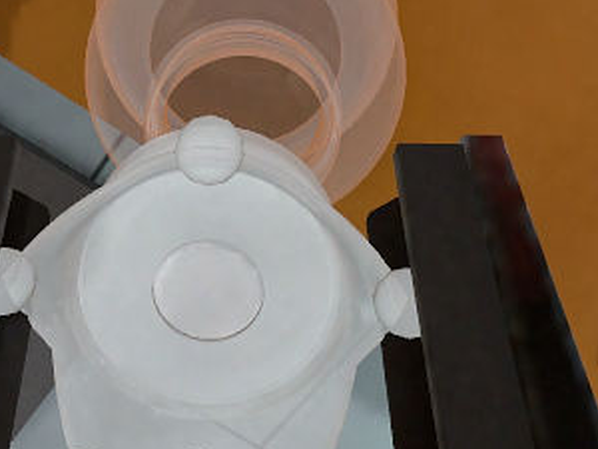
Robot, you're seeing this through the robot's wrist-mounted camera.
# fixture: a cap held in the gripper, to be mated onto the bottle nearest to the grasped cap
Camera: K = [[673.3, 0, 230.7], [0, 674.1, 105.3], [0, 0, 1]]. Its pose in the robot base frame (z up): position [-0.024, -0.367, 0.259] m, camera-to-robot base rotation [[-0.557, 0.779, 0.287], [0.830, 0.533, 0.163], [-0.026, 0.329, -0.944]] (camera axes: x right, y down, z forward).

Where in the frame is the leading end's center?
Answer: (213, 245)
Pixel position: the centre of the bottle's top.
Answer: (241, 138)
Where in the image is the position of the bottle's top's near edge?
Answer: (248, 42)
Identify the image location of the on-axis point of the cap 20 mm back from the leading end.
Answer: (205, 312)
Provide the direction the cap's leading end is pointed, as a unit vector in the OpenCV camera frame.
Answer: [0.02, -0.22, 0.98]
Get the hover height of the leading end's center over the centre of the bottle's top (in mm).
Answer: 26.4
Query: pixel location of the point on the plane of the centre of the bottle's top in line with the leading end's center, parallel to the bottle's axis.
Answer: (220, 173)
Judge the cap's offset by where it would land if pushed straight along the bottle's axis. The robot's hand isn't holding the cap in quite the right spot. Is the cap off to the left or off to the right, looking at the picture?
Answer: It's off to the left.
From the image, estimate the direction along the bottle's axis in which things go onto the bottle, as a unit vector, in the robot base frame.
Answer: [0.00, 0.00, -1.00]
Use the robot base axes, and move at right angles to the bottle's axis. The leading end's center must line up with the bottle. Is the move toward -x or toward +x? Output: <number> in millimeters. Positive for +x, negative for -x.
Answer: -8.4
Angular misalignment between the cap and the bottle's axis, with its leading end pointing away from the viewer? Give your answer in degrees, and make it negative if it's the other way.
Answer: +7
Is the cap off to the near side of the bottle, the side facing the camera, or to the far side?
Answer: far
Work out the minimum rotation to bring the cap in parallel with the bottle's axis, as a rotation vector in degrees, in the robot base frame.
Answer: [-3, 6, 0]
